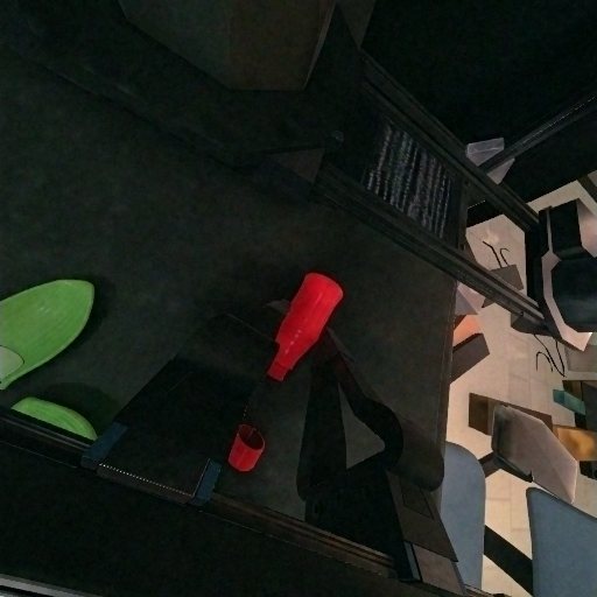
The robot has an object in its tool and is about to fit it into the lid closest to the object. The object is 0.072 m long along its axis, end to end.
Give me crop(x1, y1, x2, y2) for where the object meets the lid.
crop(160, 300, 340, 480)
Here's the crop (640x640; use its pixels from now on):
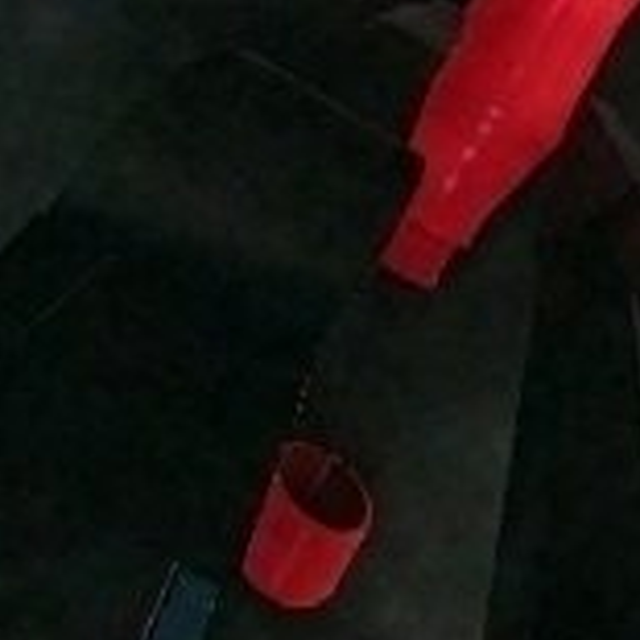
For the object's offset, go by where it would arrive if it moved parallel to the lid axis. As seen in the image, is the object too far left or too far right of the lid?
Too far left
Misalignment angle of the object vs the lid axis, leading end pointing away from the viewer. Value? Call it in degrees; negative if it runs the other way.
-1
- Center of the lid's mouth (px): [323, 485]
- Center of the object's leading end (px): [397, 262]
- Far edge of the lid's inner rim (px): [335, 460]
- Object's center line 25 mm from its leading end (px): [469, 142]
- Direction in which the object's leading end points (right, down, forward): [-0.52, 0.83, -0.20]
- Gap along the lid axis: 38.1 mm
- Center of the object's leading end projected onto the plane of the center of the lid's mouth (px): [274, 464]
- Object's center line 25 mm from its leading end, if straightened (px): [470, 143]
